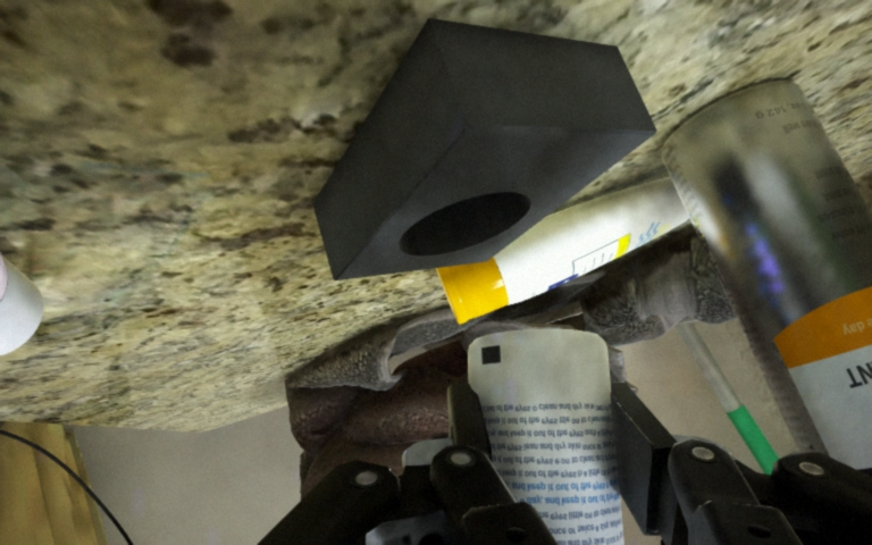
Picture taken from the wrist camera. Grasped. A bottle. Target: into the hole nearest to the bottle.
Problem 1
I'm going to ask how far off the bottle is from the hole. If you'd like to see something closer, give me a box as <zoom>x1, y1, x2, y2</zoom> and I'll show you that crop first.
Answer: <zoom>240, 25, 760, 545</zoom>
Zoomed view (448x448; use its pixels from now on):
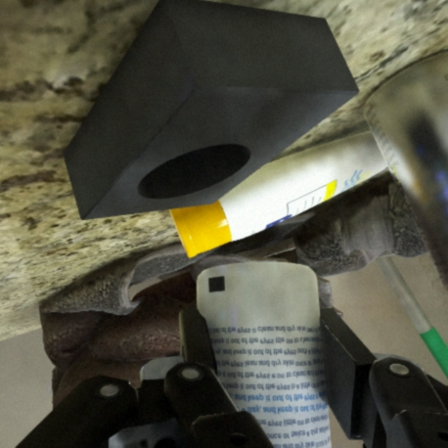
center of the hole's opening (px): [194, 173]
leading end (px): [254, 268]
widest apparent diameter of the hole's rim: 120 px
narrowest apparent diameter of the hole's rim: 40 px
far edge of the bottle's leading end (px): [255, 275]
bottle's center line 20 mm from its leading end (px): [258, 333]
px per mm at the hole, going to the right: 3.0
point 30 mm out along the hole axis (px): [223, 257]
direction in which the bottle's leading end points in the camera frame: [-0.01, -0.97, 0.25]
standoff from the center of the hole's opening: 36.0 mm
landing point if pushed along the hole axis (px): [218, 168]
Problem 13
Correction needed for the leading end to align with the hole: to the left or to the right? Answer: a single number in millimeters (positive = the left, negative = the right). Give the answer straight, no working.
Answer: 8.1
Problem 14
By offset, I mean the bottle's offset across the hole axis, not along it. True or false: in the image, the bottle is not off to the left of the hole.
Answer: True
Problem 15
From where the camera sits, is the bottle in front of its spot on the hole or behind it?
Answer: behind
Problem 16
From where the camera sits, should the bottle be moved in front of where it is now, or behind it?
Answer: in front
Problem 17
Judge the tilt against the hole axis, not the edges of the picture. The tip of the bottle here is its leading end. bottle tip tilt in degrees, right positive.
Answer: 16.7
